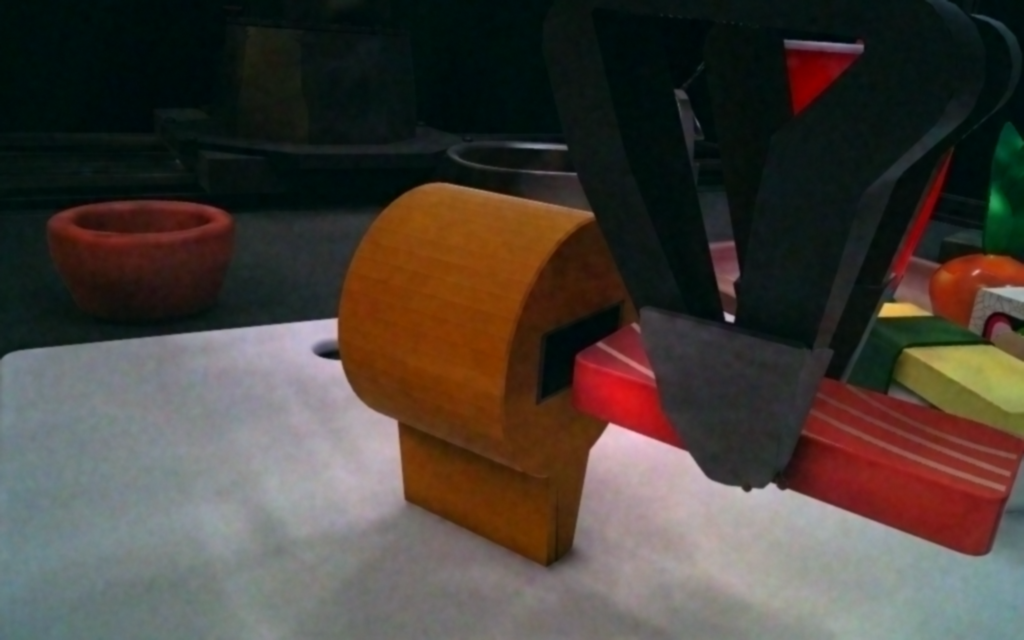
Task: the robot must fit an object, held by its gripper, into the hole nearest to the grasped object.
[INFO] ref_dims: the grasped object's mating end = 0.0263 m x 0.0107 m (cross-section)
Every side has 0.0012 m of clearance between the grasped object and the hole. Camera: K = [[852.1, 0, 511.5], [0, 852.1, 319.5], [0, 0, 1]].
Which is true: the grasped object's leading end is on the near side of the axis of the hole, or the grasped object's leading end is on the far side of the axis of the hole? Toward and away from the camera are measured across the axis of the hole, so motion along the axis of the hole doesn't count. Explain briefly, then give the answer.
Leading end at (600, 361), hole at (582, 349)
Gap along the axis ≈ 3.0 mm
Pushed straight in, it lands at (587, 357)
Its miss has a component of 7.1 px to the far side
Scale that way ≈ 2.23 px/mm
Offset = 7.1 / 2.23 = 3.2 mm
Answer: far side

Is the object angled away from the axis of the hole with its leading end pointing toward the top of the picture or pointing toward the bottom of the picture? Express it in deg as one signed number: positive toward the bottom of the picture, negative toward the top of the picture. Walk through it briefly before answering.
Leading end at (600, 361)
50 mm back along its center line: (848, 443)
If it were straight, that would be at (849, 438)
The difference has a component of 5.1 px toward the bottom of the picture
At about 5.77 px/mm, that's 5.1 / 5.77 = 0.9 mm
Its back end leans asin(0.9 / 50) = 1° that way, so its leading end points toward the top of the picture
Answer: -1

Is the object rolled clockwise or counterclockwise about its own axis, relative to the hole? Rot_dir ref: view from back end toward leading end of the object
counterclockwise

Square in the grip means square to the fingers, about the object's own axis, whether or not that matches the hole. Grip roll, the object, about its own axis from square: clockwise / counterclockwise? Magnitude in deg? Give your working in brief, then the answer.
Across its leading end, its midline runs from (598, 384) to (603, 337)
Square in the fingers, that would run from (597, 385) to (603, 337)
So it's rolled about 2° counterclockwise
Answer: counterclockwise, 2°

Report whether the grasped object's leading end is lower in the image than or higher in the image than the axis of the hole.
lower

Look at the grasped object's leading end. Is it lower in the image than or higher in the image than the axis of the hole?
lower

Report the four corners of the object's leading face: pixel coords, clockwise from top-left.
(570, 355), (632, 321), (627, 366), (565, 405)

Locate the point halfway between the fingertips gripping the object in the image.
(758, 450)

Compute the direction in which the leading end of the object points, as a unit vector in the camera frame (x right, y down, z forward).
[-0.81, -0.26, 0.53]

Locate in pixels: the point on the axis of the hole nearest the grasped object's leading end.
(595, 353)
